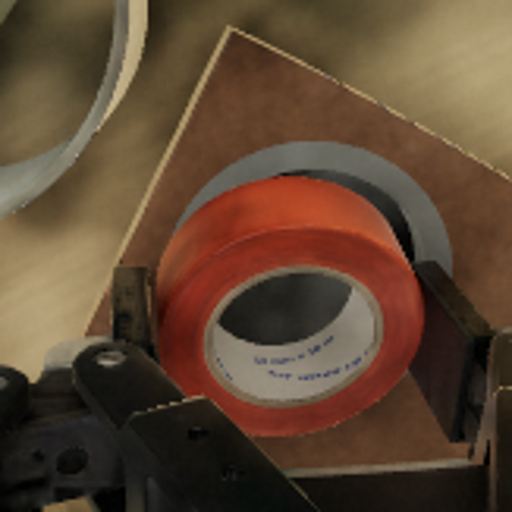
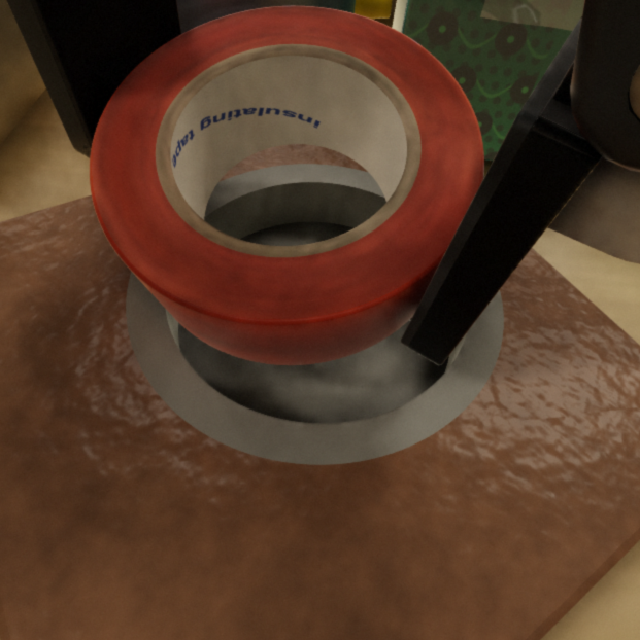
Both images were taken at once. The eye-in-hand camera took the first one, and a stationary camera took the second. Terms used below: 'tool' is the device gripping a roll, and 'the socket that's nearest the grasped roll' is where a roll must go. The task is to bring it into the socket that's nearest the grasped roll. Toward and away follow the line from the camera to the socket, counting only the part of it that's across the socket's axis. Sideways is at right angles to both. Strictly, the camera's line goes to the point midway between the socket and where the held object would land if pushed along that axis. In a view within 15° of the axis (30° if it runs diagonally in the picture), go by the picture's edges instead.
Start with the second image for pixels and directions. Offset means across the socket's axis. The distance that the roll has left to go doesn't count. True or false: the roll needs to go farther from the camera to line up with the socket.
False

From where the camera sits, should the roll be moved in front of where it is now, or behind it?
in front

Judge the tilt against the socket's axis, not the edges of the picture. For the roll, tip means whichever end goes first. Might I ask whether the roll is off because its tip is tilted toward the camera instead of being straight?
No

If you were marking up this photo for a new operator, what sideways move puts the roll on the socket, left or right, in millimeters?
Right, 5.0 mm

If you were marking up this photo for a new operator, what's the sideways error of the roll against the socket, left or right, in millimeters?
Left, 5.0 mm

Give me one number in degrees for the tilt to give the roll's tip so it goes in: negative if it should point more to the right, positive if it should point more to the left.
+4°
